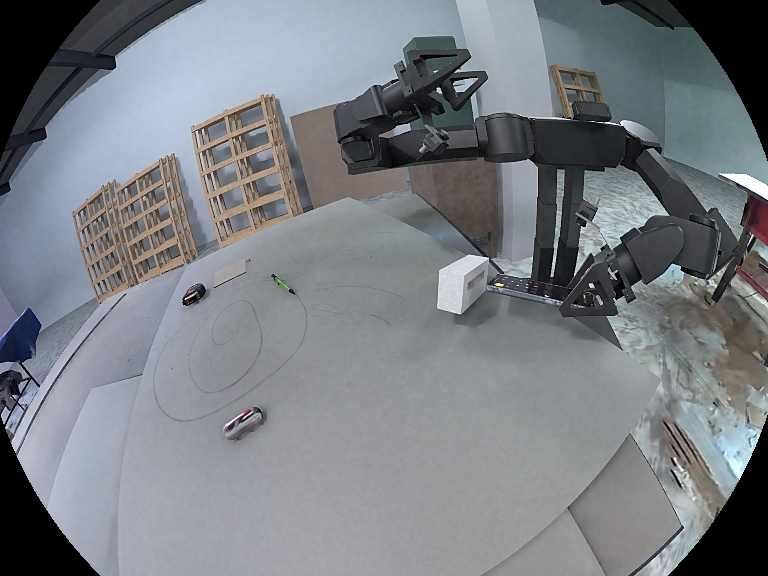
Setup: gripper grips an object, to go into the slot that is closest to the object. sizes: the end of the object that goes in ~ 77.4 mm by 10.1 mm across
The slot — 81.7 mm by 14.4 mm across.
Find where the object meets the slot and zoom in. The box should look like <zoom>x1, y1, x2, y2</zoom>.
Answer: <zoom>400, 200, 630, 430</zoom>
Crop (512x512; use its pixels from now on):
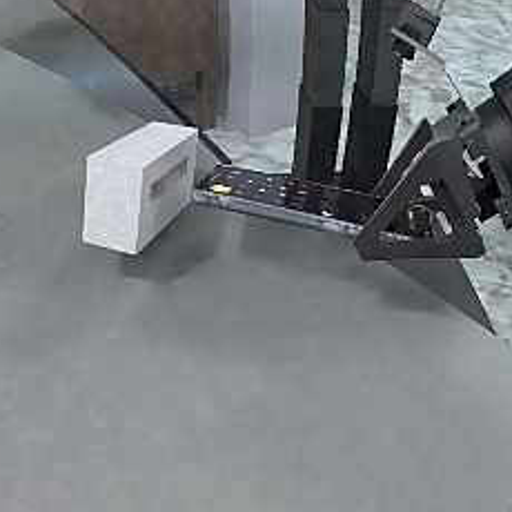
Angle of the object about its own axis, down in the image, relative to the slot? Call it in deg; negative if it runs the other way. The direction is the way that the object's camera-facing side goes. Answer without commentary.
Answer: -1
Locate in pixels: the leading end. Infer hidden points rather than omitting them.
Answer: [203, 180]
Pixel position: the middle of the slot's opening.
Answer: [170, 178]
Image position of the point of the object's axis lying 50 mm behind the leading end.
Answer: [272, 195]
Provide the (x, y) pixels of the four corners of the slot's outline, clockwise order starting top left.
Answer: [150, 185], [188, 155], [186, 173], [148, 206]
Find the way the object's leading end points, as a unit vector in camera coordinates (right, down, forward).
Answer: [-0.79, -0.20, 0.57]
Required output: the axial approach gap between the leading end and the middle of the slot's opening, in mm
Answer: 22.7 mm
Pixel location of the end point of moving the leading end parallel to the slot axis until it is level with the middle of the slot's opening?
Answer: [173, 174]
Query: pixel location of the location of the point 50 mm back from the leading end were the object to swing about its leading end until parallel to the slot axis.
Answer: [272, 195]
